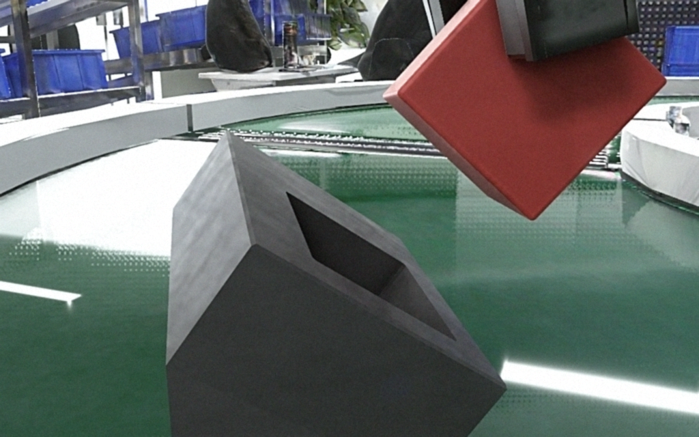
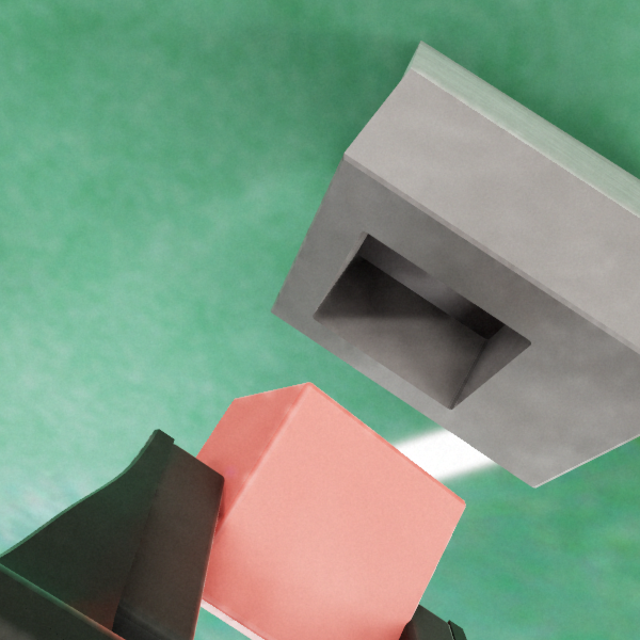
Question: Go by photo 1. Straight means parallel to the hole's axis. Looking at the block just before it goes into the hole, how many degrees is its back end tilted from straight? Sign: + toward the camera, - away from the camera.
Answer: -5°
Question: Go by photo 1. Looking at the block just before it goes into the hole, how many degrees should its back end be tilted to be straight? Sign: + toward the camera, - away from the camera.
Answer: +5°
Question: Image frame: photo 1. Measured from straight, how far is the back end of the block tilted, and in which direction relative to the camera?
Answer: 5°, away from the camera
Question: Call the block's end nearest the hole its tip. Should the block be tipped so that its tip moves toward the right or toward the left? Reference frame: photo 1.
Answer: Its tip should move toward the right.
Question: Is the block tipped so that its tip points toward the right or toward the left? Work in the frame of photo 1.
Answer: Its tip points toward the left.
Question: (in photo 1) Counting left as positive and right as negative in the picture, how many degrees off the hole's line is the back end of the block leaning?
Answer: -6°
